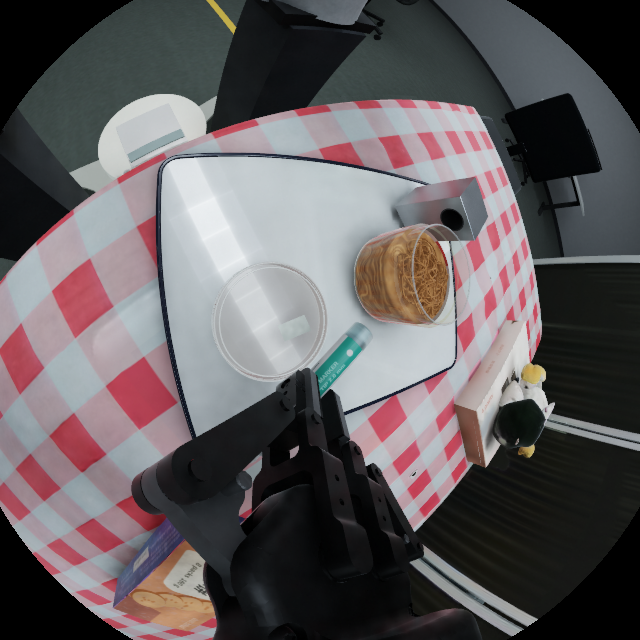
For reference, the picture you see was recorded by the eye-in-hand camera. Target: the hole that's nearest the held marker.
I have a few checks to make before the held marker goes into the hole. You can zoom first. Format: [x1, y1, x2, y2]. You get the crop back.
[290, 180, 540, 430]
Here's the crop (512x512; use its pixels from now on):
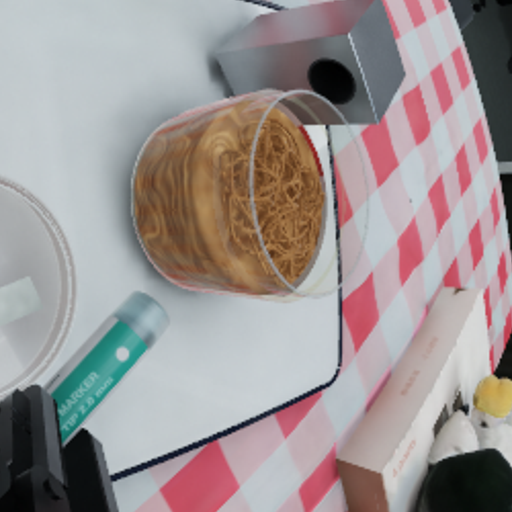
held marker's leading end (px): (153,305)
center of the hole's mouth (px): (331,81)
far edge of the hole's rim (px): (321,95)
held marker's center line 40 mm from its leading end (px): (64,404)
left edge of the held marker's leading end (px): (134,289)
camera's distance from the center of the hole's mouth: 23.3 cm
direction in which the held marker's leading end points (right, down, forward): [0.67, -0.71, 0.22]
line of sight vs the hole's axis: 37°
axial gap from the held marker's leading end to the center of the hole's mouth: 126.7 mm
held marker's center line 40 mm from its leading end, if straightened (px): (66,405)
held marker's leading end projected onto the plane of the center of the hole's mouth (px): (323,92)
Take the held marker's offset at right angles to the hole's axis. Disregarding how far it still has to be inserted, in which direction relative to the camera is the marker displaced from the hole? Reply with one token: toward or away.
away
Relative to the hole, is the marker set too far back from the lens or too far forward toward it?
Too far back from the lens, 7.4 mm.
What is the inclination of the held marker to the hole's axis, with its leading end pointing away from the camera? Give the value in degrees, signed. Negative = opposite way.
-4
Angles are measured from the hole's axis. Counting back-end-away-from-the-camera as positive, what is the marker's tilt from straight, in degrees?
4 degrees
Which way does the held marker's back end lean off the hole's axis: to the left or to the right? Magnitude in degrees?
left, 1°
